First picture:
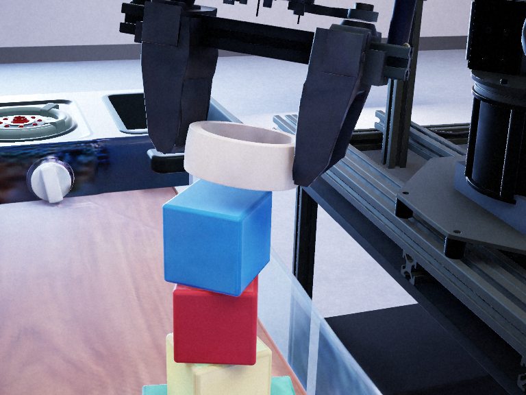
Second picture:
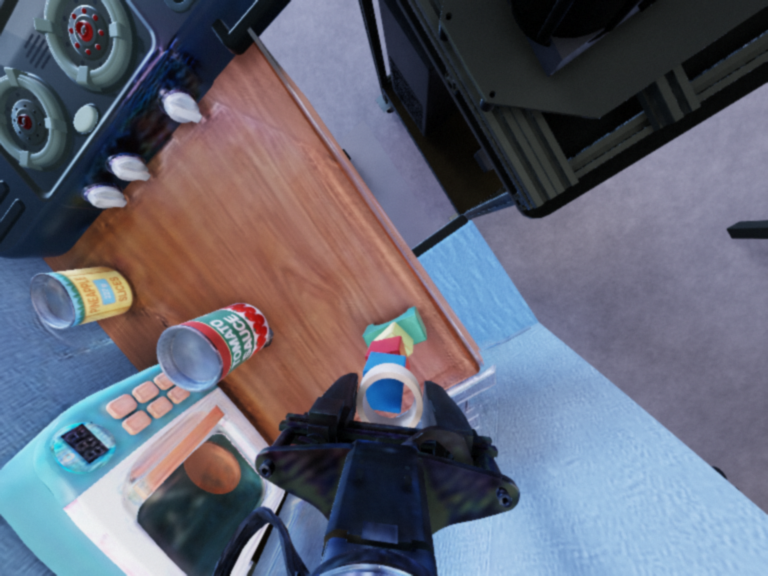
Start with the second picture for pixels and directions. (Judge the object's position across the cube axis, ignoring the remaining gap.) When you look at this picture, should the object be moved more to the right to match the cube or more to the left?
left

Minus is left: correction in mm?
-5.5 mm

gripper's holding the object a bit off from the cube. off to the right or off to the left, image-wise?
to the right

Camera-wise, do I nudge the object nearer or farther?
farther

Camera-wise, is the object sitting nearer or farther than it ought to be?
nearer

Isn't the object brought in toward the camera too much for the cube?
Yes

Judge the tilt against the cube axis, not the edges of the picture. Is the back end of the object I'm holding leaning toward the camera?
Yes.

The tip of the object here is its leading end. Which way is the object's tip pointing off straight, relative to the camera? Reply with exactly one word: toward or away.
away

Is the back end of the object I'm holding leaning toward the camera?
Yes.

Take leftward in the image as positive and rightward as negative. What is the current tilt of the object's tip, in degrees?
3°

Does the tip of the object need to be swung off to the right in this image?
Yes.
